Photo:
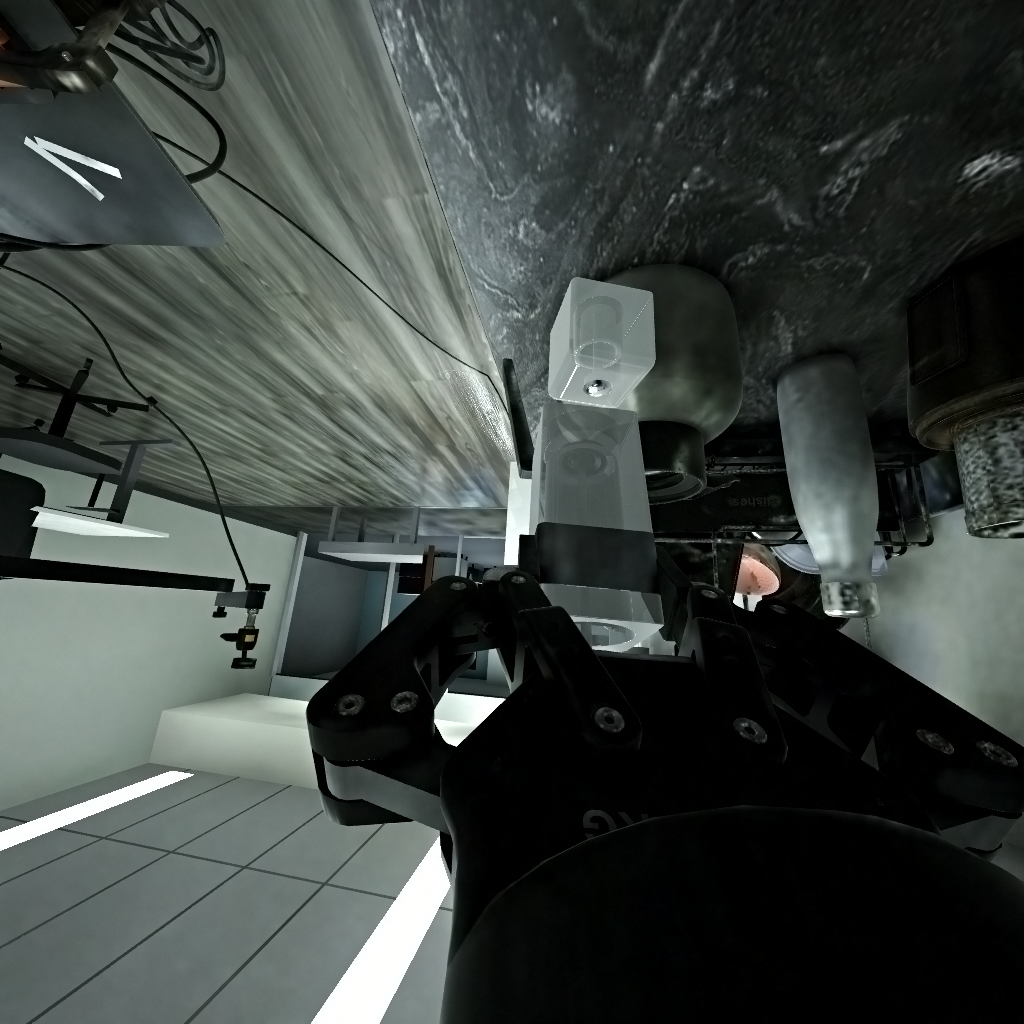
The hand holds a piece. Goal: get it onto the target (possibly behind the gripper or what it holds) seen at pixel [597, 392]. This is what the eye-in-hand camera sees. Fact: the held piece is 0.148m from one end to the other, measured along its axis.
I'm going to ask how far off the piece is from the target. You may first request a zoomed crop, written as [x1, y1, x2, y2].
[480, 340, 650, 510]
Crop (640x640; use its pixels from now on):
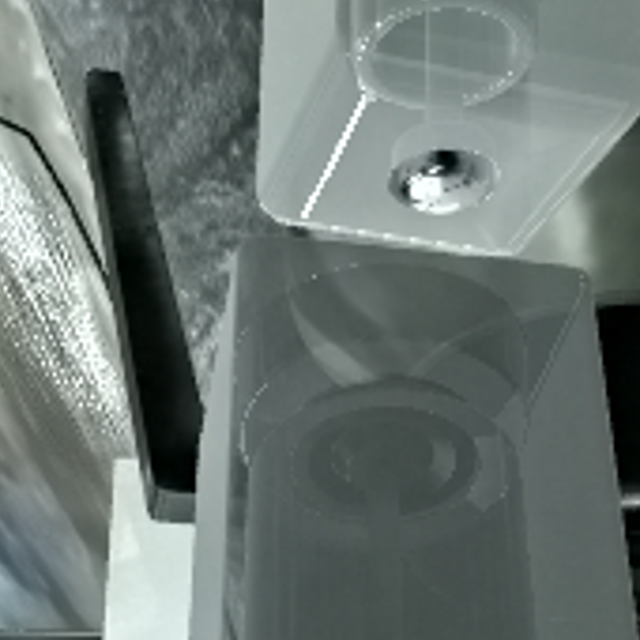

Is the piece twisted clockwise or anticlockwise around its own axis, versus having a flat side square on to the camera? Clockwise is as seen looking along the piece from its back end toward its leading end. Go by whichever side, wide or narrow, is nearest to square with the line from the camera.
Clockwise

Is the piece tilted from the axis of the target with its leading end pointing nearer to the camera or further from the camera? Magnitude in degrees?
16 degrees further

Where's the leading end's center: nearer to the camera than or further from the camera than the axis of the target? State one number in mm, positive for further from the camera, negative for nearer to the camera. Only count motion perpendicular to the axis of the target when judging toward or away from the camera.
-2.3

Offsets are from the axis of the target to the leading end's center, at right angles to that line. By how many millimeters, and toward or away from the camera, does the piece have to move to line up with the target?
2.3 mm away from the camera.

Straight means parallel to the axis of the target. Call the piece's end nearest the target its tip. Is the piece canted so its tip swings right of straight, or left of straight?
Left

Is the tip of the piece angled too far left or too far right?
Too far left
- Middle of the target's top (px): (443, 199)
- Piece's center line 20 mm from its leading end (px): (382, 479)
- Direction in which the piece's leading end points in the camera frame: [0.07, -0.85, 0.52]
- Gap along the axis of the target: 28.2 mm
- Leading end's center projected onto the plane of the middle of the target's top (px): (381, 193)
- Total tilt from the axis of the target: 16 degrees
